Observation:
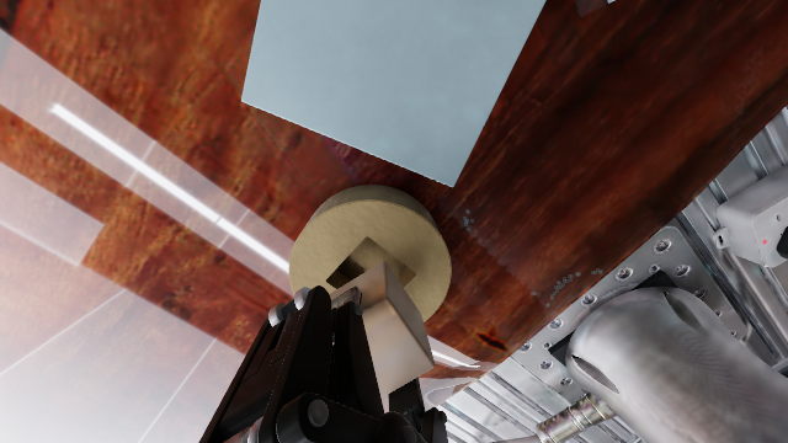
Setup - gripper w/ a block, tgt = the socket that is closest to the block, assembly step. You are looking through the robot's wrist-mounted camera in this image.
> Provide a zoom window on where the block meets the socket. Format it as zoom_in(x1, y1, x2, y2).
zoom_in(240, 190, 460, 410)
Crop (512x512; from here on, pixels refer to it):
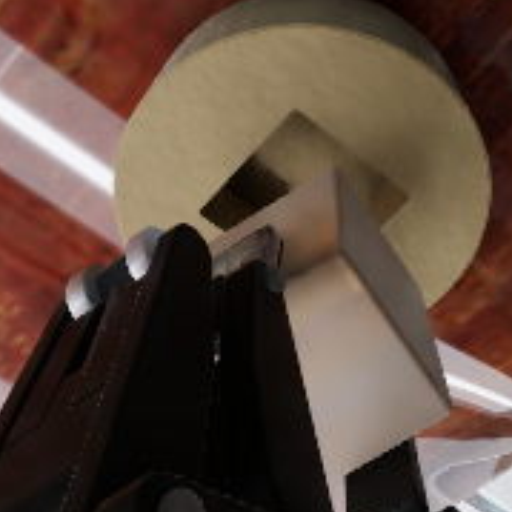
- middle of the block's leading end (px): (310, 269)
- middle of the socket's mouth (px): (304, 205)
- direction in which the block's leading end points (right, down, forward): [-0.06, -0.22, 0.97]
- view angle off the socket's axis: 33°
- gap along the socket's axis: 26.4 mm
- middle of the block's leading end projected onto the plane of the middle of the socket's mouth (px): (312, 225)

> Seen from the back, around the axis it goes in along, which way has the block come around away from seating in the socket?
Clockwise

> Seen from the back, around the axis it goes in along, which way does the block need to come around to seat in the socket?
Counterclockwise

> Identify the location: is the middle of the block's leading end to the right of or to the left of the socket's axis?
right

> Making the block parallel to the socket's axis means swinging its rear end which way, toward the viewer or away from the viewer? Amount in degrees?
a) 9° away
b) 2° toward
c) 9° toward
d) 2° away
a

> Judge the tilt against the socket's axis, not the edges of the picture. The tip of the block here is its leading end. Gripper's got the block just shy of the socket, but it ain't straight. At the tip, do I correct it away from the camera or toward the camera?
Toward

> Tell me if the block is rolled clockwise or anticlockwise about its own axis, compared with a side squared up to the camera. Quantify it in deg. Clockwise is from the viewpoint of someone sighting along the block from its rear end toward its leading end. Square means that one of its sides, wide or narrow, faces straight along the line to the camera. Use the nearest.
34° anticlockwise

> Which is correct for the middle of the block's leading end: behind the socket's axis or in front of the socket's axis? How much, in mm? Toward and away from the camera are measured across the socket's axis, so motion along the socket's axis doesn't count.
8.8 mm behind

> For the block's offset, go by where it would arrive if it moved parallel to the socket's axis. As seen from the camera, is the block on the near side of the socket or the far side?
far
